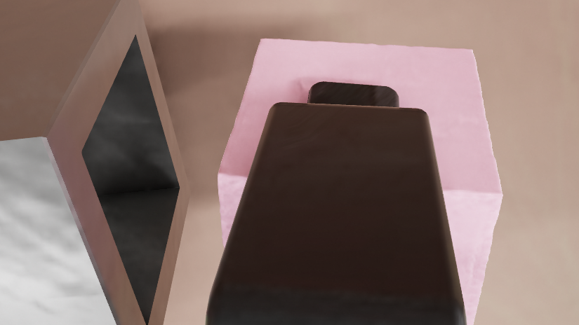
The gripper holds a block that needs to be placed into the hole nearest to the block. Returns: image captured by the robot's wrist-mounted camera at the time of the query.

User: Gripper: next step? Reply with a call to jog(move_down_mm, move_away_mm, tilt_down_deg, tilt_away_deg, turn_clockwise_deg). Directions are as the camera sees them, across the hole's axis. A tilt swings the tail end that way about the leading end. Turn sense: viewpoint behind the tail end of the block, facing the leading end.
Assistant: jog(-6.4, 10.0, -9, 0, 2)
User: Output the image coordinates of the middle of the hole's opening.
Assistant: (141,173)
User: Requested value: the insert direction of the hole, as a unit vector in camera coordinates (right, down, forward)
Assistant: [-0.99, 0.10, 0.10]
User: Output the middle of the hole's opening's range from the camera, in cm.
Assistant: 20.9 cm
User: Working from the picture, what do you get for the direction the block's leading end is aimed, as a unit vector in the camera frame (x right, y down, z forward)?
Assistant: [-0.99, -0.05, 0.11]
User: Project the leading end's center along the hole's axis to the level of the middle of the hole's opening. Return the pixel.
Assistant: (132,196)
